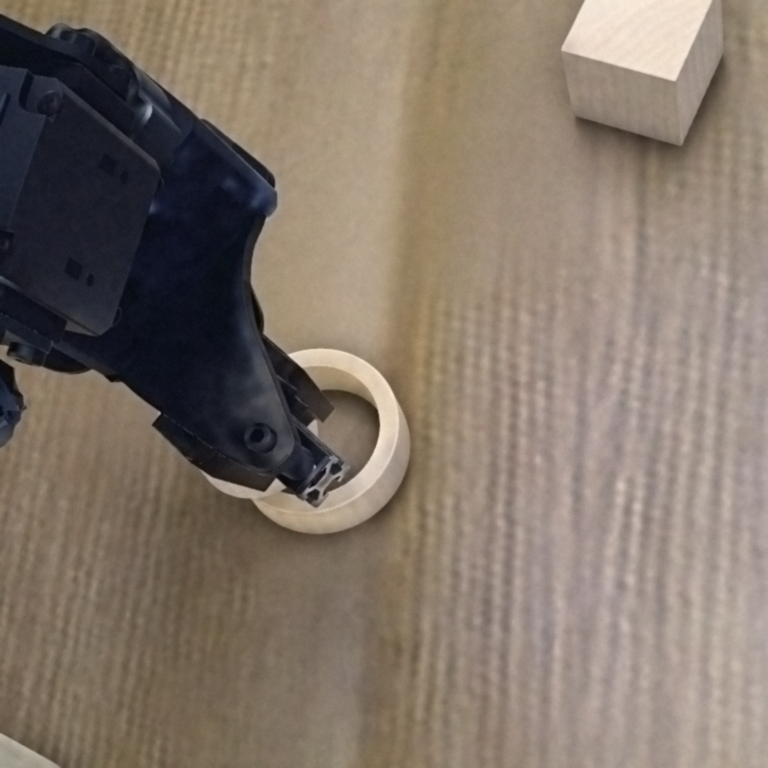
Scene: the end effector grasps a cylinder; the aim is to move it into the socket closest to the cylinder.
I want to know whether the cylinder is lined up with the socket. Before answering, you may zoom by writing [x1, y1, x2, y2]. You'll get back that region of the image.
[50, 170, 510, 630]
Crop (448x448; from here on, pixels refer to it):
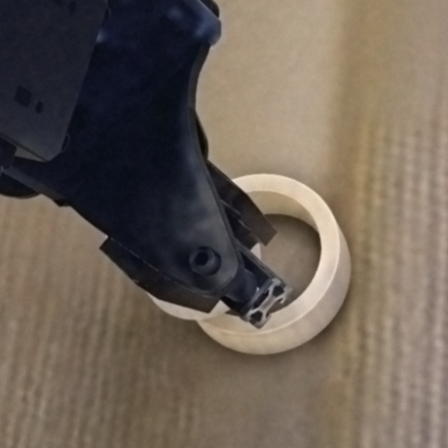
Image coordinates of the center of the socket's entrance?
(254, 252)
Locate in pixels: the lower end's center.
(201, 263)
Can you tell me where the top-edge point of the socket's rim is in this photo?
(255, 189)
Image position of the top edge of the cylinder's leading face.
(203, 207)
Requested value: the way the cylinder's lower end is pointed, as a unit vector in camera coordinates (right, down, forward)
[0.21, 0.42, 0.88]
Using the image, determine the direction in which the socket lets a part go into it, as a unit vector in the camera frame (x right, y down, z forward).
[0.20, 0.40, 0.90]
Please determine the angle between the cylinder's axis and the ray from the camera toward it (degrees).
28°
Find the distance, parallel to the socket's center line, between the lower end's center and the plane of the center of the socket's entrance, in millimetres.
1.3 mm
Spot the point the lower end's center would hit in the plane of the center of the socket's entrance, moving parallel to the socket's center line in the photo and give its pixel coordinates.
(203, 265)
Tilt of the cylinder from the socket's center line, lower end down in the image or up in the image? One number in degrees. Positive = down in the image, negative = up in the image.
1
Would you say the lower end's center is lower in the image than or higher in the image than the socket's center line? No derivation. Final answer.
lower
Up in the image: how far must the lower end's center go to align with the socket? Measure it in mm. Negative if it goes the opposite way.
2.3
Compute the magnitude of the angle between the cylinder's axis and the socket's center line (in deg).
1°
